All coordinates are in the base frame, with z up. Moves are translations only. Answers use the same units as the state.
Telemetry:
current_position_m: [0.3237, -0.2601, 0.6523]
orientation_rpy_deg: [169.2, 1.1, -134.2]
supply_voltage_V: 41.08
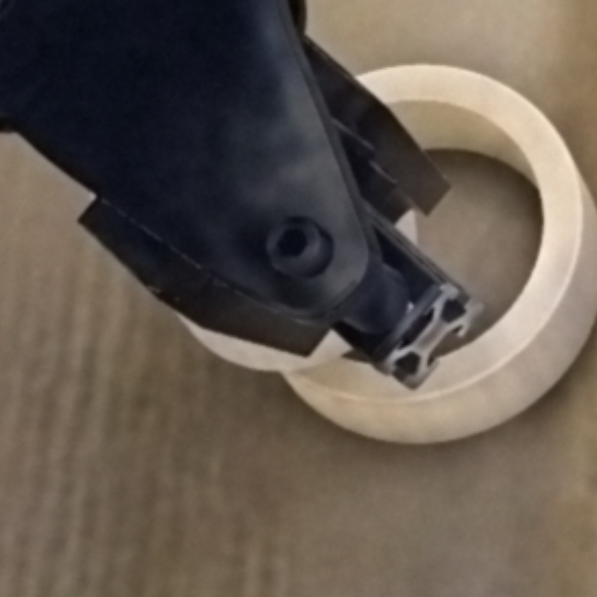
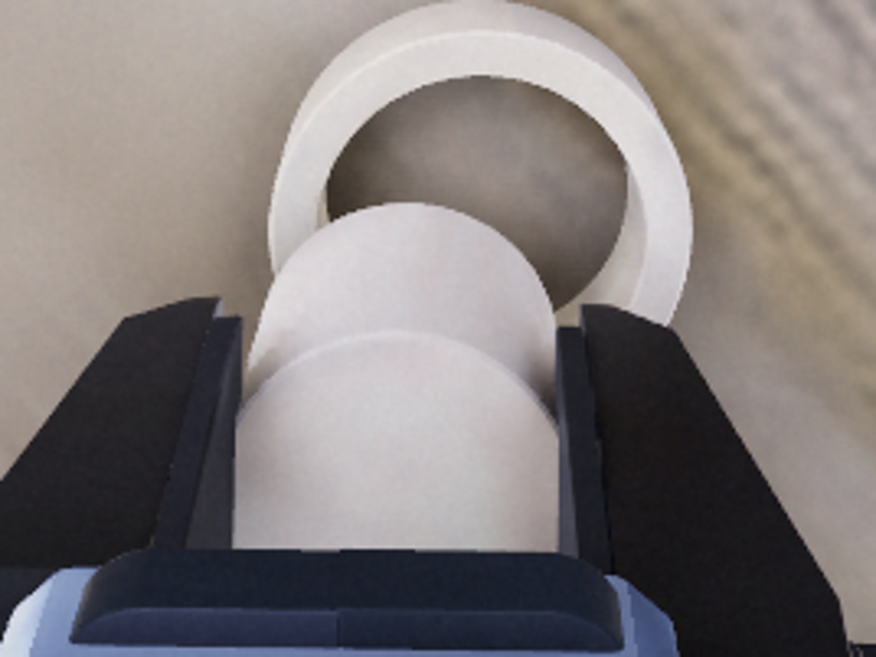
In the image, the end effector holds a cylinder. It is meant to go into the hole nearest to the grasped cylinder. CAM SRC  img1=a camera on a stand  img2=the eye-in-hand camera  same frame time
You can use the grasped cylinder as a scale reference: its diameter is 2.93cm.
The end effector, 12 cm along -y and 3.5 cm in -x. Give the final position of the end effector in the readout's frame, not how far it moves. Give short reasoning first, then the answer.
Now at [0.3237, -0.2601, 0.6523]
Move by [-0.0350, -0.1200, 0.0000]
x: 0.3237 - 0.0350 = 0.2887
y: -0.2601 - 0.1200 = -0.3801
z: 0.6523 + 0.0000 = 0.6523
=> [0.2887, -0.3801, 0.6523]
